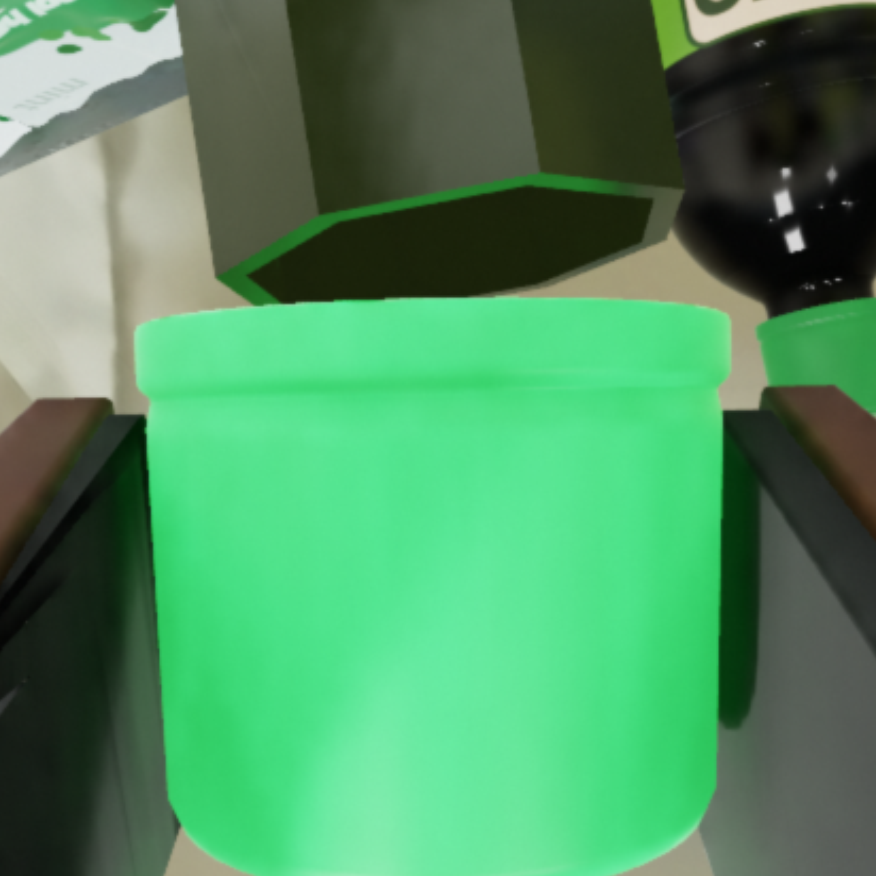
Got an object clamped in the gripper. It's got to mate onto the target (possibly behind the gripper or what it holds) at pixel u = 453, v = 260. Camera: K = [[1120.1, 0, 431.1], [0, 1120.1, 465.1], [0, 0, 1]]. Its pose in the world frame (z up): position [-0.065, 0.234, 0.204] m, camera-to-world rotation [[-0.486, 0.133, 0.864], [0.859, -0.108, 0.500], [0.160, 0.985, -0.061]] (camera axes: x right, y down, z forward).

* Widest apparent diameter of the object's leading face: 596 px
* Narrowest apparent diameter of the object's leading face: 44 px
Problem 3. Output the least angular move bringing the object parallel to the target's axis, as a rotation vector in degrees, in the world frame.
[-4, -10, 0]
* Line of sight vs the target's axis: 76 degrees
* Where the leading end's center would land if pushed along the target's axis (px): (422, 264)
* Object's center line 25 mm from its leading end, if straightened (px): (510, 803)
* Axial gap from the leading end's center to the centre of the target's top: 3.2 mm
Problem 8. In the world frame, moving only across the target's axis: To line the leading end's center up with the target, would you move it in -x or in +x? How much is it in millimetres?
-x, 0.7 mm
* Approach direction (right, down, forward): [-0.16, -0.99, 0.06]
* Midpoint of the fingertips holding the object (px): (440, 605)
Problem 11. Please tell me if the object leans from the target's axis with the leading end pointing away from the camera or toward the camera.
Toward
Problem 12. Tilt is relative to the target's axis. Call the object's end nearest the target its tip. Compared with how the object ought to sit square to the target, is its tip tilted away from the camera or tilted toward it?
Toward it
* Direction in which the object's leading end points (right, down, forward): [-0.02, -1.00, -0.05]
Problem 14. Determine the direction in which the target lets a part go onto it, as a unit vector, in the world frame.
[0.00, 0.00, -1.00]
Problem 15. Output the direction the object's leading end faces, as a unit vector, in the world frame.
[-0.17, 0.06, -0.98]
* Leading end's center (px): (432, 325)
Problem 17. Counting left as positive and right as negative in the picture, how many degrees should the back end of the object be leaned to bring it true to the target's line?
-8°
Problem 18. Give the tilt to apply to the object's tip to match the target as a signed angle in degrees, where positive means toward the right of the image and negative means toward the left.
-8°
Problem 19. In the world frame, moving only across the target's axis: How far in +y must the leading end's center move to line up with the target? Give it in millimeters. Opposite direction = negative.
1.5
